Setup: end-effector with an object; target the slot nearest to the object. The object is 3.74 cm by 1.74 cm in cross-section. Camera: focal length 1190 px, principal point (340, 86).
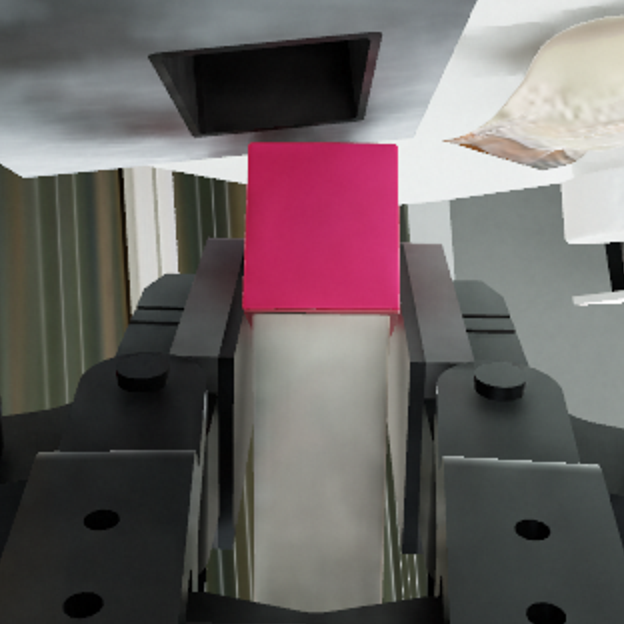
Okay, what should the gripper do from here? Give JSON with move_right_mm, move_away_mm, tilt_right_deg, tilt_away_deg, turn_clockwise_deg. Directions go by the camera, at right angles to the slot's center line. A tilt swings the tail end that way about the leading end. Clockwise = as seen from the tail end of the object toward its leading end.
{"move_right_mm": -5.0, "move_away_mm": -26.1, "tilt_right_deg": 6, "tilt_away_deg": 7, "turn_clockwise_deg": 1}
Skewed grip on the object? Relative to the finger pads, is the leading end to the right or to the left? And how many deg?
left, 0.8°
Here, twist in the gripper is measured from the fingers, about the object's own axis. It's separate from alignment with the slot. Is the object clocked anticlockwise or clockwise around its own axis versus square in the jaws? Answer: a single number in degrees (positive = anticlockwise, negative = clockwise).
0.9
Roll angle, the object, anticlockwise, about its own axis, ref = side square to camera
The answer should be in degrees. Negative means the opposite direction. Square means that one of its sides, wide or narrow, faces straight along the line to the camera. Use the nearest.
0.8
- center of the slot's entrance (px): (273, 93)
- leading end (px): (324, 183)
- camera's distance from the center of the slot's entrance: 13.1 cm
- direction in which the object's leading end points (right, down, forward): [0.01, -0.94, 0.33]
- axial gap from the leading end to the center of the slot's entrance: 7 mm
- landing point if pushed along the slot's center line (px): (319, 131)
